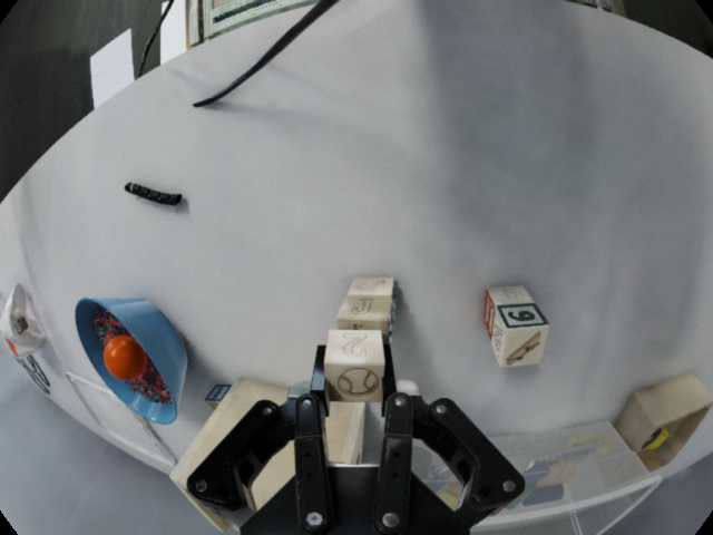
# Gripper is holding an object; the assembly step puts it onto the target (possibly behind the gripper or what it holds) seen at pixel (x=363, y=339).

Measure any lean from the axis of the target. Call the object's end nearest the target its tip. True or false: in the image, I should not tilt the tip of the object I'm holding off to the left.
True
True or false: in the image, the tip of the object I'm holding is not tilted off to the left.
False
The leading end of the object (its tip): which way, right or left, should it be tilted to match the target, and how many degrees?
Right, 9.6°
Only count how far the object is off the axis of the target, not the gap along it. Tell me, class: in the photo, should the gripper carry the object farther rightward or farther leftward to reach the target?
It should carry it farther rightward.
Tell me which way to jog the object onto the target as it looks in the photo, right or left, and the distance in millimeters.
Right, 3 millimeters
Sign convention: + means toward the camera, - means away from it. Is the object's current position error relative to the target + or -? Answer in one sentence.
The error is -.
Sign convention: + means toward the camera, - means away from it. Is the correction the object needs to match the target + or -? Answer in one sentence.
The correction is +.
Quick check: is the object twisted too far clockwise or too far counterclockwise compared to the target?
clockwise
